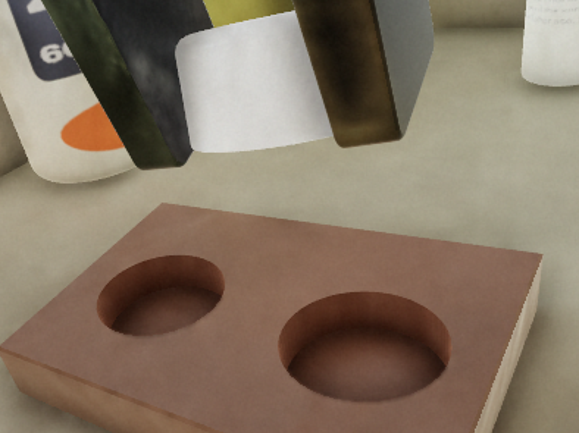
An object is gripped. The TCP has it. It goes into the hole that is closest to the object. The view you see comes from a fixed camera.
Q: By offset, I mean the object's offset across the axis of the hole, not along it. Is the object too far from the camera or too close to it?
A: Too far from the camera, by 3.5 mm.

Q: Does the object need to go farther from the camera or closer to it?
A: Closer to the camera, by 3.5 mm.

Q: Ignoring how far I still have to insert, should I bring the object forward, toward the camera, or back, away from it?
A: I should bring it forward.

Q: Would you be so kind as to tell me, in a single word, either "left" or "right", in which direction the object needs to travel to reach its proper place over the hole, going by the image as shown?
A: right

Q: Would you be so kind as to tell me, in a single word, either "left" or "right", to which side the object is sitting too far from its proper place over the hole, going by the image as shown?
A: left

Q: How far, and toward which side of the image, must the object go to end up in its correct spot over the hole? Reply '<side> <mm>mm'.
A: right 7.3mm

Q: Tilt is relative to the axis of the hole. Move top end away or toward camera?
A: toward

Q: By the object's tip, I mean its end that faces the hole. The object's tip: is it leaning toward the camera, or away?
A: toward
